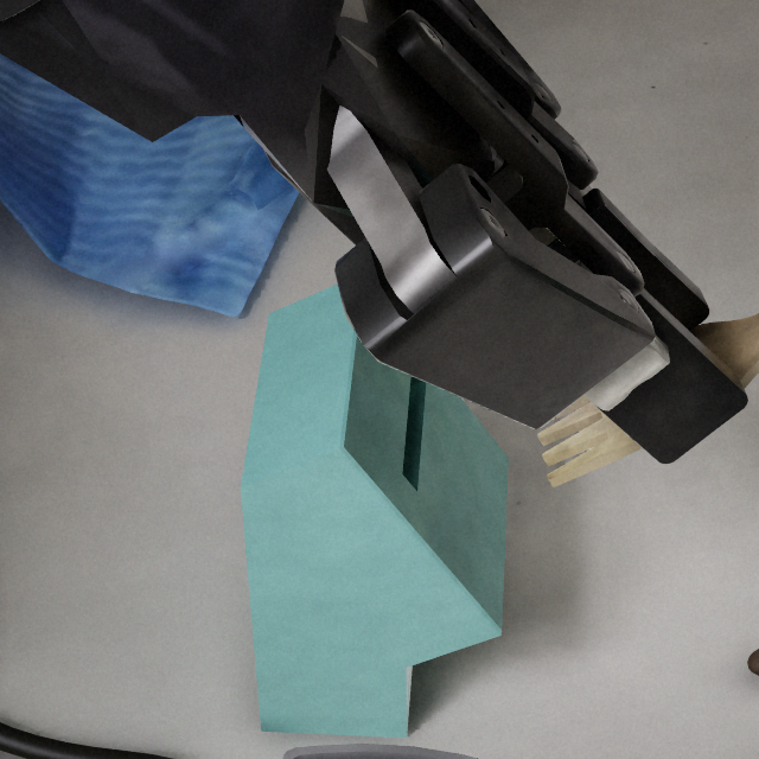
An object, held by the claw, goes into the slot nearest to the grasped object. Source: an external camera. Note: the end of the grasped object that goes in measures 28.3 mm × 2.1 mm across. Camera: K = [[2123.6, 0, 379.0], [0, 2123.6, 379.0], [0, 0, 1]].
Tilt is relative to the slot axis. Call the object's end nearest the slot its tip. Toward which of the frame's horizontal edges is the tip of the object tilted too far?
Toward the bottom edge
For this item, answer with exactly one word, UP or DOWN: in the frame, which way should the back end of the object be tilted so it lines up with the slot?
DOWN
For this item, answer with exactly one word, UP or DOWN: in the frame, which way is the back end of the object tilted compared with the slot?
UP
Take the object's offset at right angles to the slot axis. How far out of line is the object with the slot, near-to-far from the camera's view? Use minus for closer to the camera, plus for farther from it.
+17.7 mm
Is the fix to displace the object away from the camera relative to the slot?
No
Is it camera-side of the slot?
No.
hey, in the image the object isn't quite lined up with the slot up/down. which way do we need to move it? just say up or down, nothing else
up
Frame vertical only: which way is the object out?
Toward the bottom
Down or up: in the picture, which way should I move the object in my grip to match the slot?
up
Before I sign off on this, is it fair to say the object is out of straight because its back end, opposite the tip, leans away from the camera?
Yes
